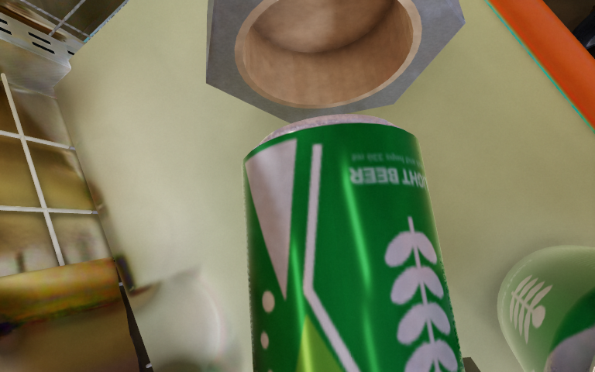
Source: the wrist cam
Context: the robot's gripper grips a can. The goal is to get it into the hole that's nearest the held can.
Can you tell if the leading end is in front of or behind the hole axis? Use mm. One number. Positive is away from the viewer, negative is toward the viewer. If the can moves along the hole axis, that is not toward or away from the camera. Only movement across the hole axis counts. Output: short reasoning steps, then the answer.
Leading end at (327, 144), hole at (327, 56)
Gap along the axis ≈ 35.4 mm
Pushed straight in, it lands at (317, 66)
Its miss has a component of 8.7 px away from the viewer
Scale that way ≈ 1.71 px/mm
Offset = 8.7 / 1.71 = 5.1 mm
Final answer: +5.1
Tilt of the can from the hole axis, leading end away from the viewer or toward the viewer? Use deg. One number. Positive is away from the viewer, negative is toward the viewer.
-6
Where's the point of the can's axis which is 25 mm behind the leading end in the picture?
(335, 211)
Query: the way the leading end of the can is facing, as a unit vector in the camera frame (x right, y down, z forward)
[-0.10, -0.96, 0.27]
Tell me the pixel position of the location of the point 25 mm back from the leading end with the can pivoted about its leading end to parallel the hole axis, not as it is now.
(335, 209)
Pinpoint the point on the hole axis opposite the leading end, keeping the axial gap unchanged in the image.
(338, 136)
